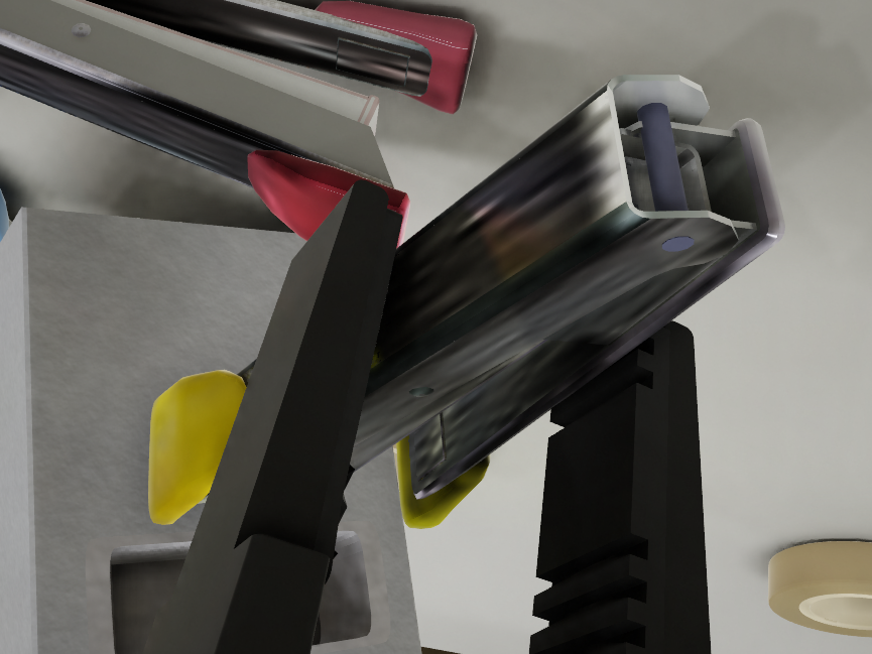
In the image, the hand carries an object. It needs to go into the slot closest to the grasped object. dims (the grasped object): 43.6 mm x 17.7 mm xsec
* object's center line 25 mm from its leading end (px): [368, 414]
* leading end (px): [297, 467]
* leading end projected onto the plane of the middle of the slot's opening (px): [214, 512]
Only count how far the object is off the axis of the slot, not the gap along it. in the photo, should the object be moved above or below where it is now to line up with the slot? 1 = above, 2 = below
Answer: 2
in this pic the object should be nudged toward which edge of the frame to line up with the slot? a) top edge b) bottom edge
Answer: b
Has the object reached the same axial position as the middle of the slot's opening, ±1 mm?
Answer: no
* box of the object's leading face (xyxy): [144, 398, 434, 536]
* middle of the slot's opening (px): [248, 596]
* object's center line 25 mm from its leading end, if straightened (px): [382, 421]
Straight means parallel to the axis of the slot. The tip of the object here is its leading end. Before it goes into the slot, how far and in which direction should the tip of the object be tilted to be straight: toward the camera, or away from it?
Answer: 3.4° toward the camera
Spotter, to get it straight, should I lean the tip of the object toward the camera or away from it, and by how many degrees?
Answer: Toward the camera, 3.4°
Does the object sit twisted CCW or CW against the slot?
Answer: It sits twisted 6.5° CW.
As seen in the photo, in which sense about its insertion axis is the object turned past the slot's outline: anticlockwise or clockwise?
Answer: clockwise
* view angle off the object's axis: 26.2°
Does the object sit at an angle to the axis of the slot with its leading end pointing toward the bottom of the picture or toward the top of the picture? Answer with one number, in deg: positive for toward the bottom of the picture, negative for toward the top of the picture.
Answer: +3.6
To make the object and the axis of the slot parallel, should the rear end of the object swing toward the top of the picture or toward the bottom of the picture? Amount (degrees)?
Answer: 3.6° down
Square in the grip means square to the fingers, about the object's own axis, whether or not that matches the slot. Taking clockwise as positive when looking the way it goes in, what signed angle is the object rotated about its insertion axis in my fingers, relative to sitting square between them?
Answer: -15.5°
